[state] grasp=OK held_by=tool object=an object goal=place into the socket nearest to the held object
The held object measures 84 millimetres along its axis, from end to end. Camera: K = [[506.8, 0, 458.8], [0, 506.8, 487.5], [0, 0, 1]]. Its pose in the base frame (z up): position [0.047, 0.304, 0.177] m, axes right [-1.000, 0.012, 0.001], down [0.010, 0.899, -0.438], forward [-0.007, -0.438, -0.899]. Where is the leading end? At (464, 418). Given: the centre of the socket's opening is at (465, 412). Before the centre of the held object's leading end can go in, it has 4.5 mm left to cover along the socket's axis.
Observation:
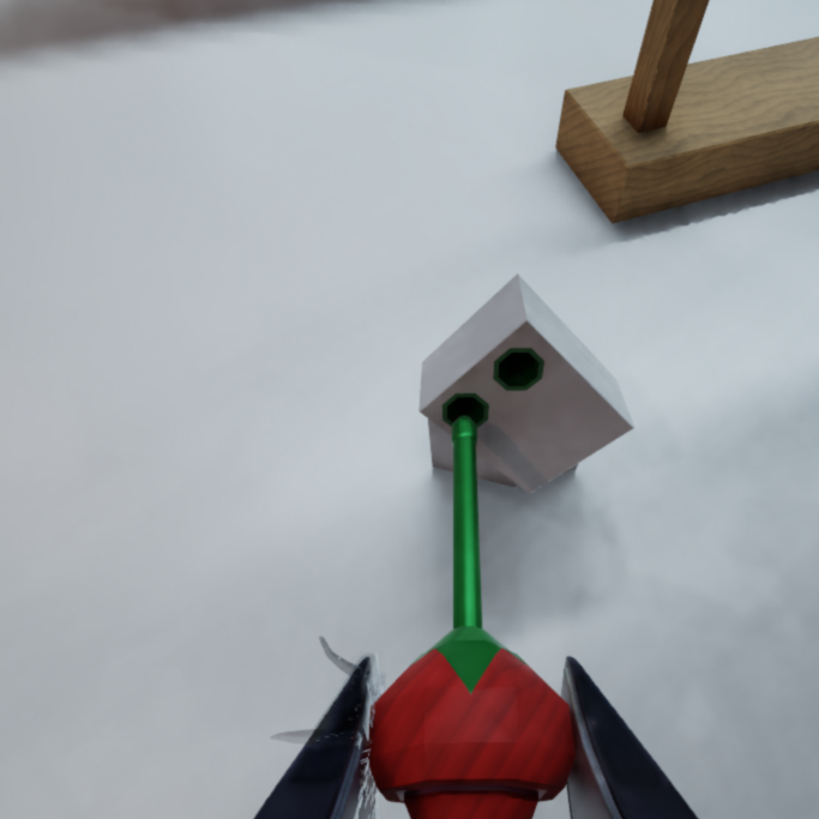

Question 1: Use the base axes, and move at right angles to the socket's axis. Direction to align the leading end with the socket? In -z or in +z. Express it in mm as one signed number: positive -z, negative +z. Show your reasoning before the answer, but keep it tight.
Move right ≈ 0.4 mm, along [-1.00, -0.01, 0.03]
Move away from the camera ≈ 1.7 mm, along [-0.03, 0.30, -0.95]
z: 0.4 × 0.03 + 1.7 × -0.95 = -1.6 mm
Answer: 1.6

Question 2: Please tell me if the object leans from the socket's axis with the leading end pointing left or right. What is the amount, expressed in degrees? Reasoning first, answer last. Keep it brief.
Leading end at (464, 418)
50 mm back along its center line: (467, 607)
If it were straight, that would be at (469, 596)
The difference has a component of 2.2 px left
At about 5.51 px/mm, that's 2.2 / 5.51 = 0.4 mm
Its rear end leans asin(0.4 / 50) = 0° that way
Answer: 0 degrees

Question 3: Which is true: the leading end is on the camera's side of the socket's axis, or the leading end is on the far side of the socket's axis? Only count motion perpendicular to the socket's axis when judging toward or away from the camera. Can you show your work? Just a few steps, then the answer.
Leading end at (464, 418), socket at (465, 412)
Gap along the axis ≈ 4.5 mm
Pushed straight in, it lands at (463, 407)
Its miss has a component of 5.2 px towards the camera
Scale that way ≈ 3.14 px/mm
Offset = 5.2 / 3.14 = 1.7 mm
Answer: Camera's side

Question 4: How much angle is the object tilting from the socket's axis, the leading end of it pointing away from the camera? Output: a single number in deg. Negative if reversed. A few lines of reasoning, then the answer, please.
Leading end at (464, 418)
50 mm back along its center line: (467, 607)
If it were straight, that would be at (469, 596)
The difference has a component of 11.4 px away from the camera
At about 2.86 px/mm, that's 11.4 / 2.86 = 4.0 mm
Its rear end leans asin(4.0 / 50) = 5° that way, so its leading end points towards the camera
Answer: -5

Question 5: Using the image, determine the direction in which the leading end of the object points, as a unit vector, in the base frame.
[-0.01, -0.98, -0.22]

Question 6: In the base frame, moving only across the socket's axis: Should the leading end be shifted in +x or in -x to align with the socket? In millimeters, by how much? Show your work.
Move right ≈ 0.4 mm, along [-1.00, -0.01, 0.03]
Move away from the camera ≈ 1.7 mm, along [-0.03, 0.30, -0.95]
x: 0.4 × -1.0 + 1.7 × -0.03 = -0.5 mm
Answer: 0.5 mm -x

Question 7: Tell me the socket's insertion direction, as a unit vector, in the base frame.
[0.00, -0.96, -0.30]

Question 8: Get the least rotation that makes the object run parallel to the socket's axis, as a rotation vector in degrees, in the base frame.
[5, 0, 0]

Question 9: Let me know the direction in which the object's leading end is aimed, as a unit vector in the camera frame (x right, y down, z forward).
[-0.01, -0.78, 0.62]
